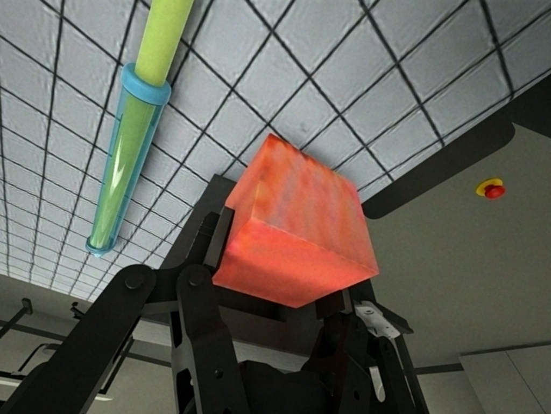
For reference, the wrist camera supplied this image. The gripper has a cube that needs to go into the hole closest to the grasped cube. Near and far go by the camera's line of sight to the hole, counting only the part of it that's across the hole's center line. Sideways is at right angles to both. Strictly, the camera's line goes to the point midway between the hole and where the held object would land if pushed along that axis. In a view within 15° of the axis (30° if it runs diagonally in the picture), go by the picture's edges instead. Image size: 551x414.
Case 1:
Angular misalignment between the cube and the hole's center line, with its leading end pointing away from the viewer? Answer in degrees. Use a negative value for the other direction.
1
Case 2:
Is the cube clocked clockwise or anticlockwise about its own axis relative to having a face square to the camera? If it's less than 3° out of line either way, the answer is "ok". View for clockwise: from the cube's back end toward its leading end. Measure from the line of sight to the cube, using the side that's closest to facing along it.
Anticlockwise
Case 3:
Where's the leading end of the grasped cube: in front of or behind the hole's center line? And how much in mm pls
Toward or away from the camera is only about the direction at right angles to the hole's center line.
Behind, 7 mm
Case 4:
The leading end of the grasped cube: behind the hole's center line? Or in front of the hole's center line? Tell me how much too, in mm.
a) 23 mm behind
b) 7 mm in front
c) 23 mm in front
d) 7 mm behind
d
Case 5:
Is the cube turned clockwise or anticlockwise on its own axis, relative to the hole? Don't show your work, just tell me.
Anticlockwise
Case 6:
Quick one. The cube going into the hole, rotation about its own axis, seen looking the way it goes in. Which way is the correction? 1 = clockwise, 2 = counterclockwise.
1
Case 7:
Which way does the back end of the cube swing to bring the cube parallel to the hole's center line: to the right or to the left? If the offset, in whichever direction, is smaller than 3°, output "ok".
Left
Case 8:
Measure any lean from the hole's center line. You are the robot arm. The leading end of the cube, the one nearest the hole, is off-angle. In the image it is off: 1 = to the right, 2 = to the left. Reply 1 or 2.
2
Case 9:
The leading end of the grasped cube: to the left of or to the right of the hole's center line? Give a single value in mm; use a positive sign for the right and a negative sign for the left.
4
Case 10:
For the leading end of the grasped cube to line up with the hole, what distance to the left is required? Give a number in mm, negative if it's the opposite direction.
4
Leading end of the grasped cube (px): (258, 250)
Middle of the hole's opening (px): (246, 261)
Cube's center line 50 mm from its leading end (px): (295, 214)
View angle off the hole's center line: 34°
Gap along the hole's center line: 11 mm
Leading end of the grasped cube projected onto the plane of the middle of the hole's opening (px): (254, 257)
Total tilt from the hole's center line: 8°
